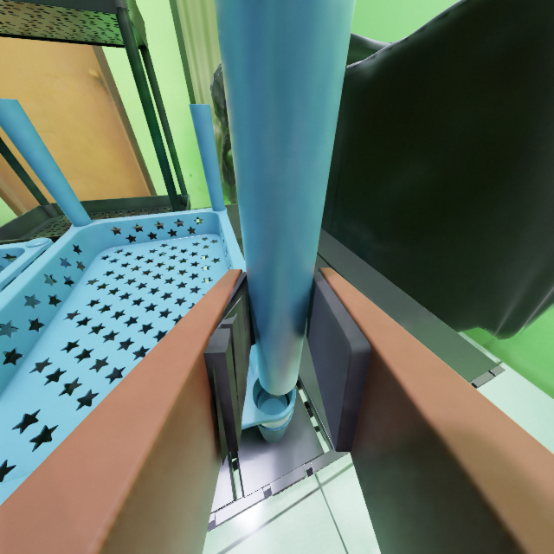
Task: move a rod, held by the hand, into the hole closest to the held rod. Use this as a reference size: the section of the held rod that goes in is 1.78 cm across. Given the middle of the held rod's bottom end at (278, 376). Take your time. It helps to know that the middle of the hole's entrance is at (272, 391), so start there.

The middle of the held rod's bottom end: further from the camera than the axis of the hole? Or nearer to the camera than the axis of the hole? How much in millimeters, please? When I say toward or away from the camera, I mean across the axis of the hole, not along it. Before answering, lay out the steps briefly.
Bottom at (278, 376), hole at (272, 391)
Gap along the axis ≈ 12.8 mm
Pushed straight in, it lands at (277, 387)
Its miss has a component of 4.0 px further from the camera
Scale that way ≈ 2.2 px/mm
Offset = 4.0 / 2.2 = 1.8 mm
=> further, 1.8 mm
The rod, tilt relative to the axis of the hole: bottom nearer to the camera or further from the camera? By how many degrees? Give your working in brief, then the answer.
If it were straight, the rod would be seen about 23° from end-on
It's seen about 29° from end-on
Its upper end leans 29 - 23 = 6° further from the camera, so its bottom points nearer to the camera
=> nearer, 6 degrees
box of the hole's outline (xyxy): [252, 371, 292, 414]
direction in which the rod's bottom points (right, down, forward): [-0.01, 0.83, 0.56]
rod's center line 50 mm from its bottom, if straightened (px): (280, 300)
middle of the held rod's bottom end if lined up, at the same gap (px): (272, 380)
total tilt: 6 degrees
